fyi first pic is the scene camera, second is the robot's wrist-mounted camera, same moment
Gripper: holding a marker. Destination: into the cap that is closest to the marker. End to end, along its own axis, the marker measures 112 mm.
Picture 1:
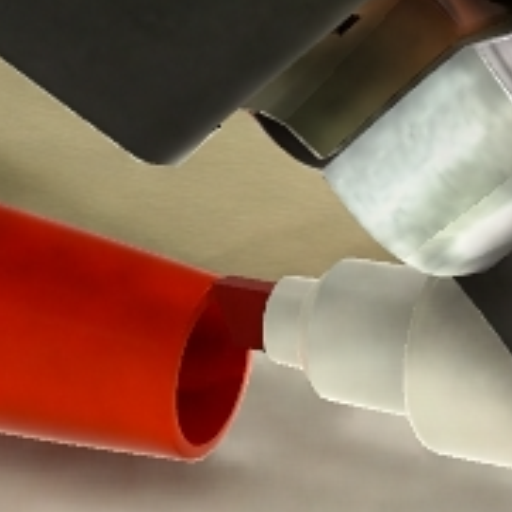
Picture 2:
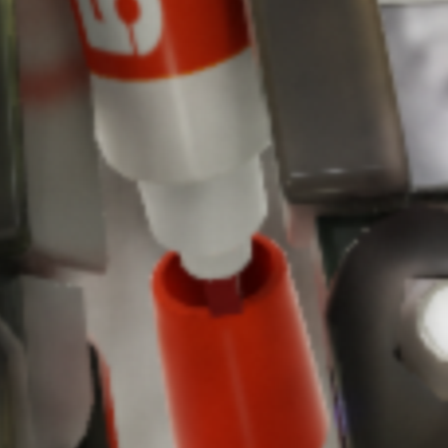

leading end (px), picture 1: x=218, y=297
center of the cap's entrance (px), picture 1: x=212, y=370
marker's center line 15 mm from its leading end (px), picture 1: x=389, y=325
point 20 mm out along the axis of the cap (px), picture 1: x=437, y=424
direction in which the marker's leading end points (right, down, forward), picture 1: [-0.89, -0.17, 0.43]
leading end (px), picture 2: x=226, y=305
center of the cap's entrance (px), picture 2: x=217, y=269
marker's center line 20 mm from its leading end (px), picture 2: x=191, y=140
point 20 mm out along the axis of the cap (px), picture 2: x=183, y=106
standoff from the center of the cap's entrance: 0.4 mm
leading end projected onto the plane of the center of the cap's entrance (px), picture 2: x=226, y=308
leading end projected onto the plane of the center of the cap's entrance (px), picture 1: x=214, y=296
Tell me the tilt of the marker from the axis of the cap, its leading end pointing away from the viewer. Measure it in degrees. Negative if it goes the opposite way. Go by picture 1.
1
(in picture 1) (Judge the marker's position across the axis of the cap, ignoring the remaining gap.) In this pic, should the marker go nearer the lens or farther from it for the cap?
Farther
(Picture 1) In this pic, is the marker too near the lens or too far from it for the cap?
Too near
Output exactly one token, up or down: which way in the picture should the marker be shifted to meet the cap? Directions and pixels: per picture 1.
down
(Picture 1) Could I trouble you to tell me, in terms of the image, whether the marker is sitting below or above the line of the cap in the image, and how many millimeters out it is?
Above, 5.8 mm
